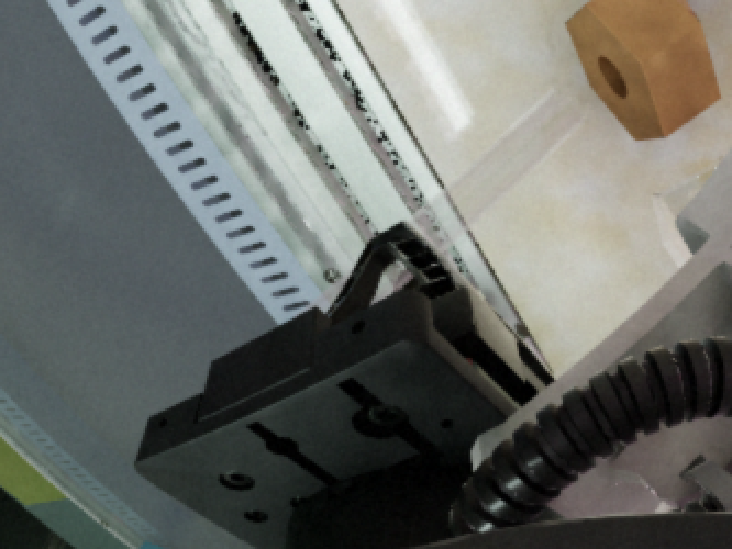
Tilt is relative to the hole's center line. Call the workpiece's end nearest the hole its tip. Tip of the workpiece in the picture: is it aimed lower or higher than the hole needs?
higher
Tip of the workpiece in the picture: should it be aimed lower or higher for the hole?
lower
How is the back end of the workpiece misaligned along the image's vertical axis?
Tilted down
